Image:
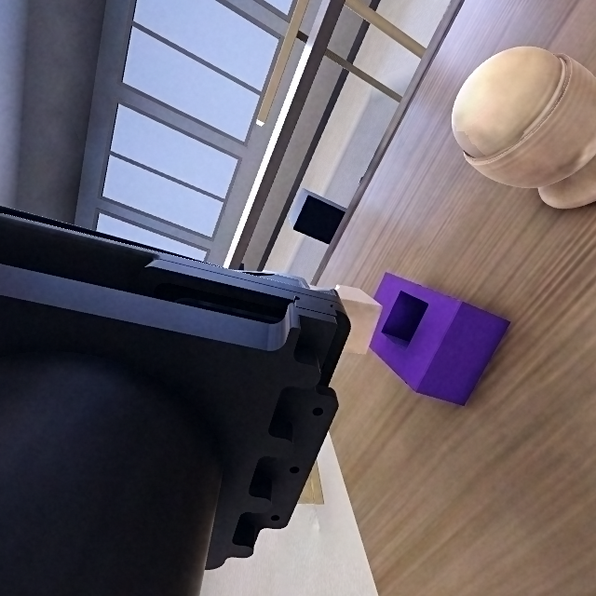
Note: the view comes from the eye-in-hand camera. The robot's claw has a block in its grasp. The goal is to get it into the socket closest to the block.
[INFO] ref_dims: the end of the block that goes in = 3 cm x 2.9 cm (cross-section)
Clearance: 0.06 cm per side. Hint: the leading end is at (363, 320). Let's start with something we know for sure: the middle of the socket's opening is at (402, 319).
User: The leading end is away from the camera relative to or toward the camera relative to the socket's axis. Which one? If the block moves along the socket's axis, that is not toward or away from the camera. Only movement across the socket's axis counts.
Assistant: toward
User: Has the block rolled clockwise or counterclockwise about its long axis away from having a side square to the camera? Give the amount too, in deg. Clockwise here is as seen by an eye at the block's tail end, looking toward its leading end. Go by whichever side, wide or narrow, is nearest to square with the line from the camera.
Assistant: clockwise, 19.1°
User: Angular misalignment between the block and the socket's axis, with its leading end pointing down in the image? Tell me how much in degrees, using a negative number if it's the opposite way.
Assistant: -8.1
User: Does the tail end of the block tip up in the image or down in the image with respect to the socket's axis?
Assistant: down
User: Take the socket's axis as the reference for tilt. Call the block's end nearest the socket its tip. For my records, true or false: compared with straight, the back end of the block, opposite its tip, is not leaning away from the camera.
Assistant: True
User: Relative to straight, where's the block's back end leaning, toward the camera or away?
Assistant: It's leaning toward the camera.
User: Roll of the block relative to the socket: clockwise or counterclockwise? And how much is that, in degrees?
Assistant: clockwise, 3.8°
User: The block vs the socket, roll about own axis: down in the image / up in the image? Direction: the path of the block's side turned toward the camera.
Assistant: down
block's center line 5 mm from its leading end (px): (356, 319)
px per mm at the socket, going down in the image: 1.6
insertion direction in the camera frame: [0.90, 0.32, 0.30]
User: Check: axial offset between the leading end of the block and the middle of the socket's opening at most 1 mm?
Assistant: no
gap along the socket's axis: 27.3 mm
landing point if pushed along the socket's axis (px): (401, 333)
